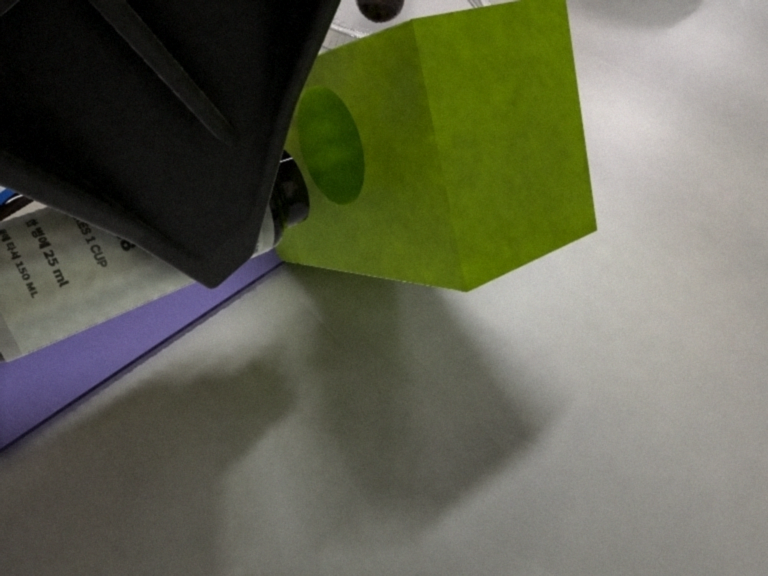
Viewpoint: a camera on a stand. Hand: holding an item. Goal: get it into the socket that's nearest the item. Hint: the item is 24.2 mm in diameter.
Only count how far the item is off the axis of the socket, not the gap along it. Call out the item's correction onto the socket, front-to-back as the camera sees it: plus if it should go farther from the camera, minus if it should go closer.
-3 mm
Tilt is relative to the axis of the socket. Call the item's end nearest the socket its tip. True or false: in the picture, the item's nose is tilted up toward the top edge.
True
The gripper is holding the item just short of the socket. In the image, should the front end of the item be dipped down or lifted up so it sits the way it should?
down
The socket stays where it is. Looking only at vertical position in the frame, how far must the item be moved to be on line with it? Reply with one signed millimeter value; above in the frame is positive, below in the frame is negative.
+5 mm
